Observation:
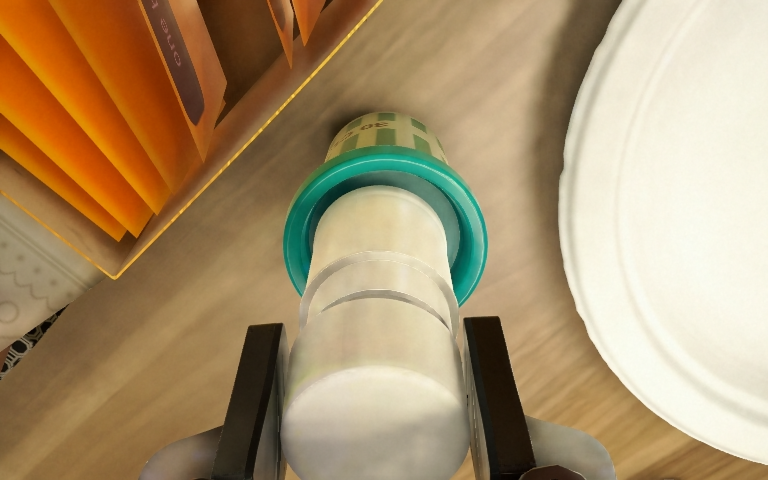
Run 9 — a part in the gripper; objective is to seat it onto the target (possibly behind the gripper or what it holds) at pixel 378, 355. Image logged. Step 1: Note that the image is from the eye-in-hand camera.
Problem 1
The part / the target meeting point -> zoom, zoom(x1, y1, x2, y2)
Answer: zoom(260, 180, 560, 480)
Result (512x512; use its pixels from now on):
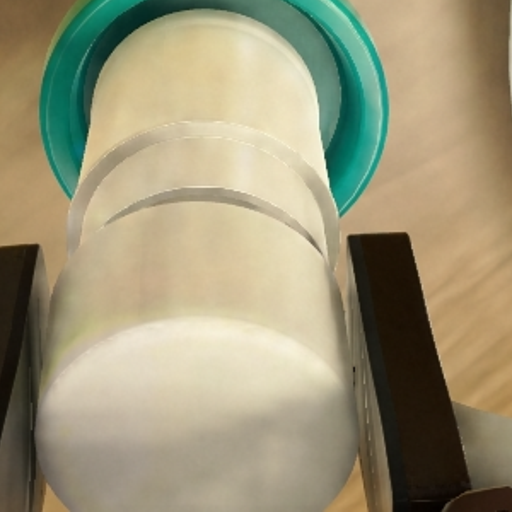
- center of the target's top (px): (201, 300)
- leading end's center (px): (196, 320)
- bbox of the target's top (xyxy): [72, 186, 333, 404]
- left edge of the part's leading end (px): (48, 318)
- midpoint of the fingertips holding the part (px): (198, 299)
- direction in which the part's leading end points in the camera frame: [-0.01, -0.51, 0.86]
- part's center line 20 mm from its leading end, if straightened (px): (191, 442)
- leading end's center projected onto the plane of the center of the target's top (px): (197, 300)
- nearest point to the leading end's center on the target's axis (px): (201, 320)

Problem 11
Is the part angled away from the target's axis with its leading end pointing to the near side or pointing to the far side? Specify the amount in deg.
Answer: near side, 4 degrees

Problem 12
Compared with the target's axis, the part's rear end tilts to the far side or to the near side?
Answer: far side

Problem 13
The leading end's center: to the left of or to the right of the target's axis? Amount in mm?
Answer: left, 0.5 mm
